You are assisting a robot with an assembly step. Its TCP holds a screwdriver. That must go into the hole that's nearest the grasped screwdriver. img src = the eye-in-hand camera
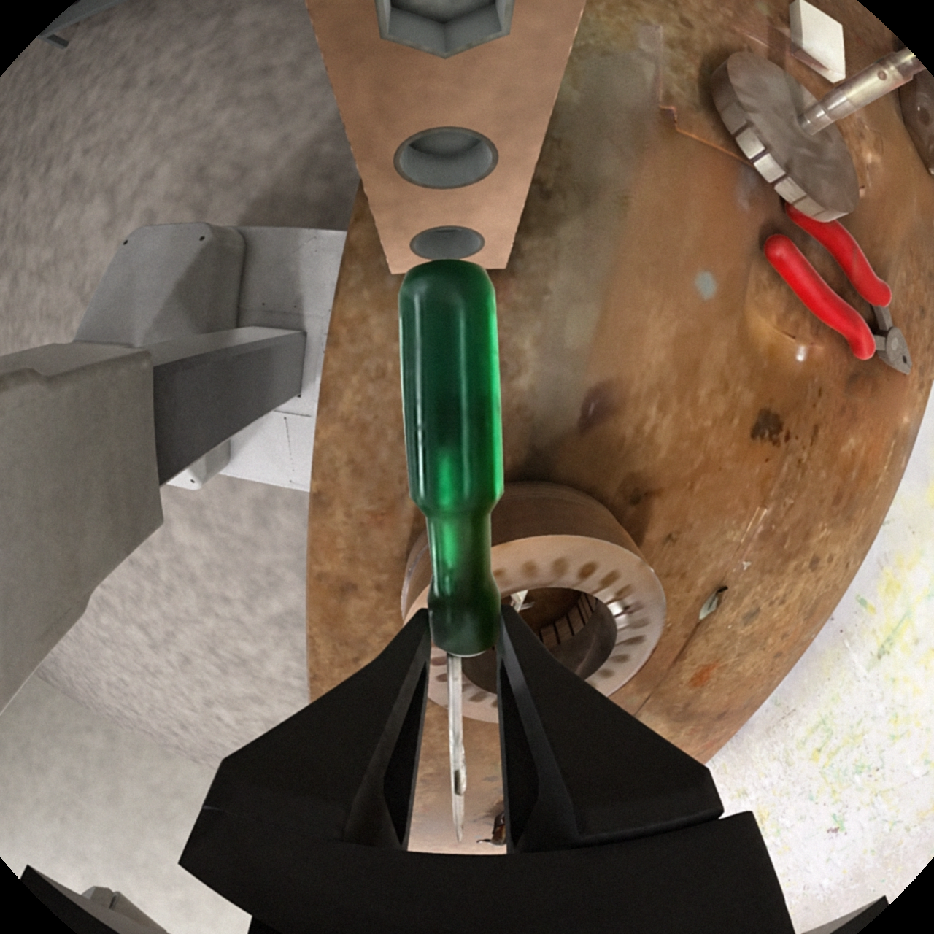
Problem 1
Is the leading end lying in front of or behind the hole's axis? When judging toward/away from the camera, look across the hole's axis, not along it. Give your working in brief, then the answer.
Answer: Leading end at (445, 263), hole at (446, 160)
Gap along the axis ≈ 32.3 mm
Pushed straight in, it lands at (440, 166)
Its miss has a component of 5.5 px away from the viewer
Scale that way ≈ 2.17 px/mm
Offset = 5.5 / 2.17 = 2.5 mm
Answer: Behind

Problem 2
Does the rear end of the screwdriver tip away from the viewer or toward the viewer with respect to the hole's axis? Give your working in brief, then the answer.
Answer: If it were straight, the screwdriver would be seen about 63° from end-on
It's seen about 69° from end-on
Its rear end leans 69 - 63 = 6° away from the viewer, so its leading end points toward the viewer
Answer: Away

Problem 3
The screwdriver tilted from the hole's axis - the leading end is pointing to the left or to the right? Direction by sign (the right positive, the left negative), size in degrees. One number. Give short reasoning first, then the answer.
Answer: Leading end at (445, 263)
50 mm back along its center line: (454, 464)
If it were straight, that would be at (456, 465)
The difference has a component of 2.5 px to the left
At about 4.24 px/mm, that's 2.5 / 4.24 = 0.6 mm
Its rear end leans asin(0.6 / 50) = 1° that way, so its leading end points to the right
Answer: 1

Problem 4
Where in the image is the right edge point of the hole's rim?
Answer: (492, 159)

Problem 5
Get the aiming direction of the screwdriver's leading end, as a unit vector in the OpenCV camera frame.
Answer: [-0.05, -0.99, -0.12]

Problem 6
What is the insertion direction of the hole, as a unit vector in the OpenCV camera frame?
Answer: [-0.06, -1.00, -0.02]
